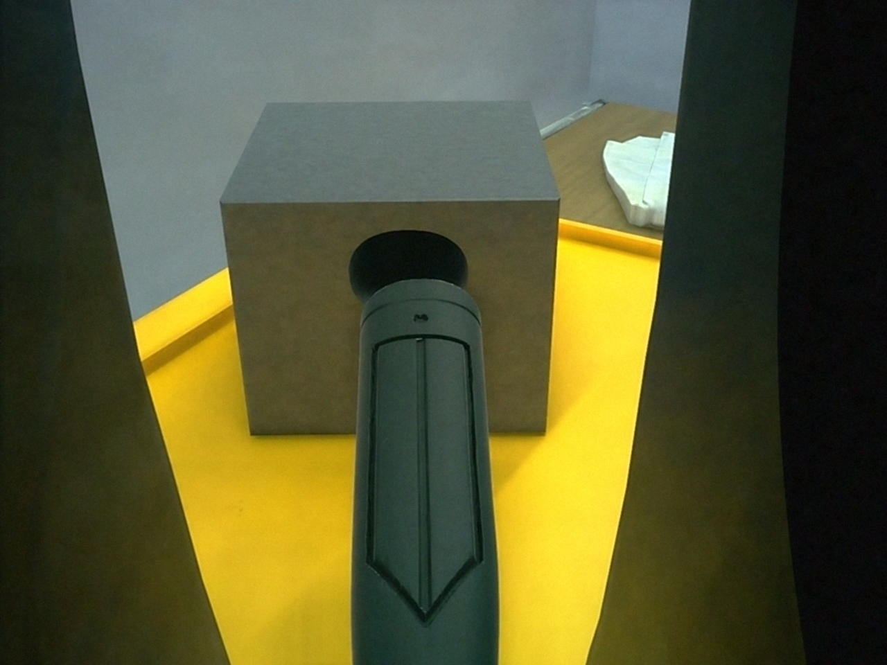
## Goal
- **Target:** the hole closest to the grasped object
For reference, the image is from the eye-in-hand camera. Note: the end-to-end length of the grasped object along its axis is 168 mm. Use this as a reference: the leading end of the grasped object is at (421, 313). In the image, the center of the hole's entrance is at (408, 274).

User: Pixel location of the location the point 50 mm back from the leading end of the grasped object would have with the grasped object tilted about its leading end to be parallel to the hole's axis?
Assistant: (418, 529)

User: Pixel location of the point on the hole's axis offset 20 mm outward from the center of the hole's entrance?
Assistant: (406, 330)

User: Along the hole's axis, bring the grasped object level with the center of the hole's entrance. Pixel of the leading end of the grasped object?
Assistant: (421, 253)

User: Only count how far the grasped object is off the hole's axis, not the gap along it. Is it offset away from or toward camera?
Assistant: Toward

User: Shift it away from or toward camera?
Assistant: Away

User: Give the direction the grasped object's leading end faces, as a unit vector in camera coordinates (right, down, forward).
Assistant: [-0.02, -0.61, 0.79]

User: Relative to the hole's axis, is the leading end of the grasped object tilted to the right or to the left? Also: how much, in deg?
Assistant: left, 1°

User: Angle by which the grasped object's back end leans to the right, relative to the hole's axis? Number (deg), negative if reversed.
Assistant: 1

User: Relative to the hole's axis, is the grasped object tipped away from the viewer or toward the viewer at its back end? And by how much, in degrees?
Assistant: away, 7°

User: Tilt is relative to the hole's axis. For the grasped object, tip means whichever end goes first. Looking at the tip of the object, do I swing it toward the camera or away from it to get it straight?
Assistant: Away

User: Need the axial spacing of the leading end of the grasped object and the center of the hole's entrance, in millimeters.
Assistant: 21.5 mm

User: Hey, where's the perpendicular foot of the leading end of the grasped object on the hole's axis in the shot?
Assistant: (406, 334)

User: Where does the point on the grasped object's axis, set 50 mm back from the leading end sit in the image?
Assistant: (422, 569)

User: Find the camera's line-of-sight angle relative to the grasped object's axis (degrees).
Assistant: 36°
